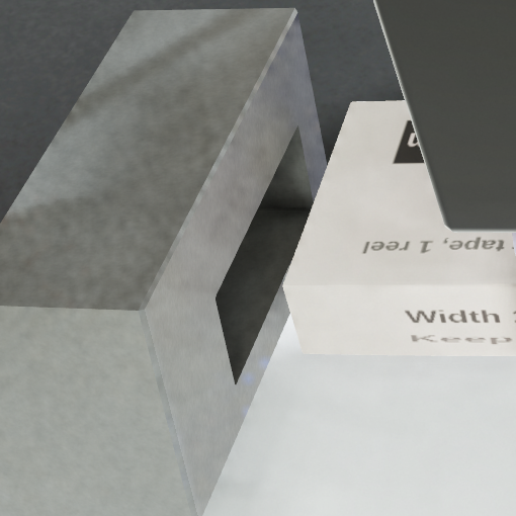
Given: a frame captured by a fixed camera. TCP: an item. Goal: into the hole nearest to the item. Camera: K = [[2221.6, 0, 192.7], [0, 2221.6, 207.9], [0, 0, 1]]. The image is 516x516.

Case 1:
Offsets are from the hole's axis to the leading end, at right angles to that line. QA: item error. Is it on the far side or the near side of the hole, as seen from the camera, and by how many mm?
Far side, 4 mm
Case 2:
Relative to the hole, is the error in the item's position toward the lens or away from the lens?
Away from the lens
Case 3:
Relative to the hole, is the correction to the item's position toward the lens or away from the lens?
Toward the lens
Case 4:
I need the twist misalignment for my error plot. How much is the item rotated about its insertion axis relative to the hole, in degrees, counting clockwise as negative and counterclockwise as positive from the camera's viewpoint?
6°
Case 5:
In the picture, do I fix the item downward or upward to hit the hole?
Fix it downward in the picture.
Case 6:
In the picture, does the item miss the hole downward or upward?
It misses upward in the picture.
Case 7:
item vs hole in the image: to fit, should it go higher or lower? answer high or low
low
